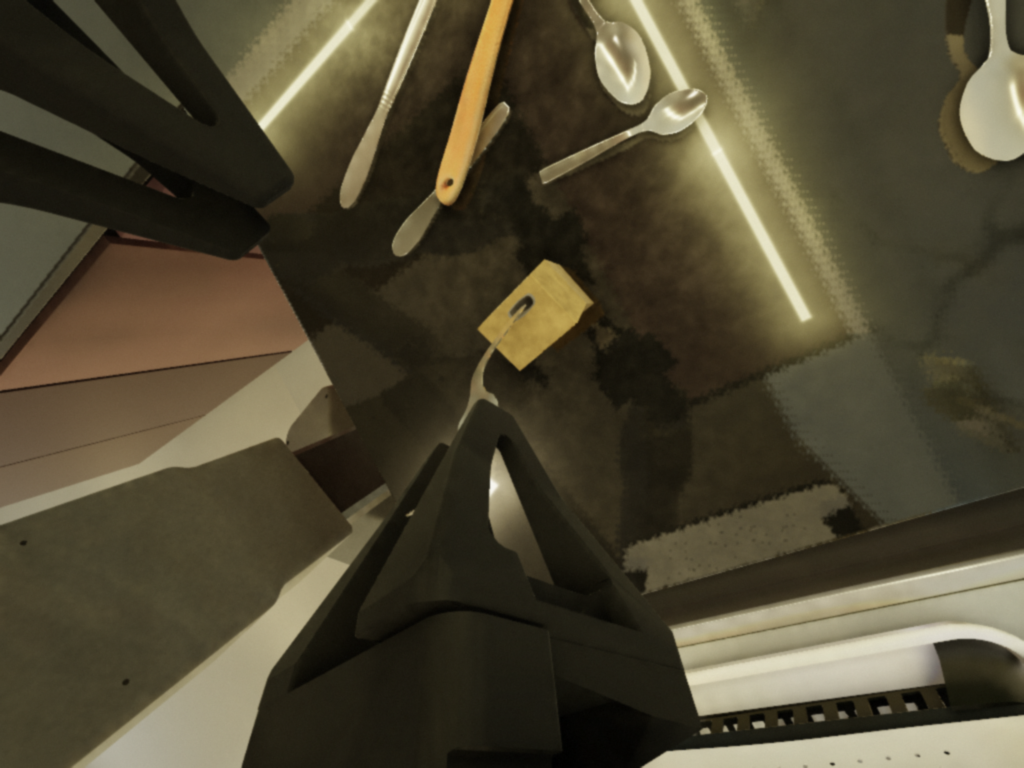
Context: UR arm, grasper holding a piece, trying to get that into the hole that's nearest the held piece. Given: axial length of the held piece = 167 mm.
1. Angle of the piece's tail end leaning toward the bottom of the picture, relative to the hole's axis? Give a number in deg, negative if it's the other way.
-4.4

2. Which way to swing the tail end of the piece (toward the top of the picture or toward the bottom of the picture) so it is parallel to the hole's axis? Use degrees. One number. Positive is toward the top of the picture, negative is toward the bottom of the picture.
-4.4

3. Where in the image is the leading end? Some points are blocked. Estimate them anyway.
(521, 308)

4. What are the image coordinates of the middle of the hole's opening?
(521, 307)

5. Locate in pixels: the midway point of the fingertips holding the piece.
(473, 431)

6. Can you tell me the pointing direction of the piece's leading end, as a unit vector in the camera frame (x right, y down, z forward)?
[0.18, -0.45, 0.87]

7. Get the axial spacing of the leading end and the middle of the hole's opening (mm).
1.2 mm

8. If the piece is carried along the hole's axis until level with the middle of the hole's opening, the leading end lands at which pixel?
(521, 307)

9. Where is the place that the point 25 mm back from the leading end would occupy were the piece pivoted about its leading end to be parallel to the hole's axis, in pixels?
(508, 324)

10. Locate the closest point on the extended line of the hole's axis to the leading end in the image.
(521, 308)

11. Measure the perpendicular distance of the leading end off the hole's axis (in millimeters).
0.3 mm
